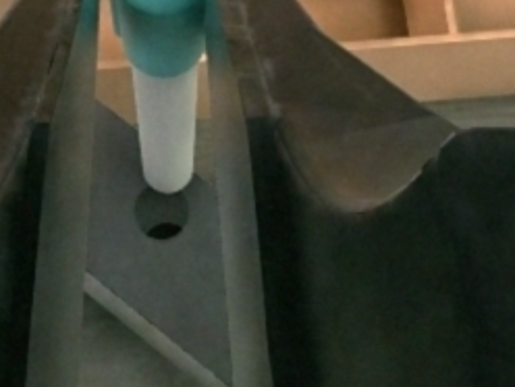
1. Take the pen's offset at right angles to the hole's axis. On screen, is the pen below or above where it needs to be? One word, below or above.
above
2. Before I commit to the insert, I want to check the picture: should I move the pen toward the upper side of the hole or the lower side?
Move it toward the lower side in the picture.
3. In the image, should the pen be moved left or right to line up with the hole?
Left
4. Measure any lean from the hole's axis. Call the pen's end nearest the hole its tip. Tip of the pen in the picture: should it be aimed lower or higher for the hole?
lower
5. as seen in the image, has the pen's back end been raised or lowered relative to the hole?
it's been lowered.
